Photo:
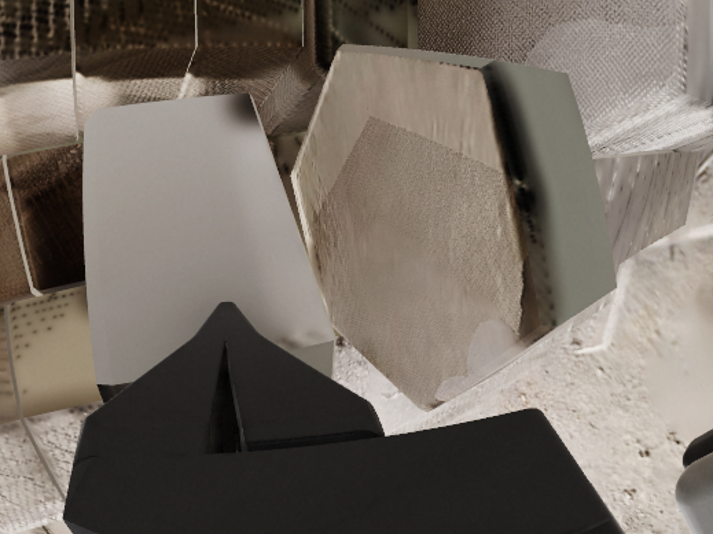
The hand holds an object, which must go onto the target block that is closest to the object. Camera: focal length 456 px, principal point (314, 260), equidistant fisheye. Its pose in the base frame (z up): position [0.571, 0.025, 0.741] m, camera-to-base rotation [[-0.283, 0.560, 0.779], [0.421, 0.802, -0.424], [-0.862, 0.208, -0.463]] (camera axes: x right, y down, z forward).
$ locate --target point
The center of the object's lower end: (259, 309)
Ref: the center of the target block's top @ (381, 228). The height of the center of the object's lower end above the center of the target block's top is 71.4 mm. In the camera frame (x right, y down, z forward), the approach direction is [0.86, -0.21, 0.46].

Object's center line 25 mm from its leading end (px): (214, 317)
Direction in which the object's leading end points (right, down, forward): [0.93, -0.16, 0.32]
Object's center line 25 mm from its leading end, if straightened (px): (216, 321)
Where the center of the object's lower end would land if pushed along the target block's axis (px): (367, 279)
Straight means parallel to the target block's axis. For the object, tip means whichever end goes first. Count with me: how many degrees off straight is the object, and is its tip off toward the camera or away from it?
9 degrees, toward the camera.
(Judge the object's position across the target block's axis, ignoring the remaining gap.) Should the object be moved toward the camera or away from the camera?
toward the camera
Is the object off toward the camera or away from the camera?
away from the camera
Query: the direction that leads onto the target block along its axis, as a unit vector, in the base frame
[0.00, 0.00, -1.00]
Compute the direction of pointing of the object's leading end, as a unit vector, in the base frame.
[-0.10, 0.13, -0.99]
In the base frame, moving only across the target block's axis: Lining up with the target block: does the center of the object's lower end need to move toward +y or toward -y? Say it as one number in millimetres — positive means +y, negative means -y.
-11
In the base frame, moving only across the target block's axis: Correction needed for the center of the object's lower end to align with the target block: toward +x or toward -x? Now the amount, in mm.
36 mm -x
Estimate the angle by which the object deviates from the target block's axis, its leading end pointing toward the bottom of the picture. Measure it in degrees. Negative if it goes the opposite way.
4
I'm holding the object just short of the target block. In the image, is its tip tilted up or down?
Down
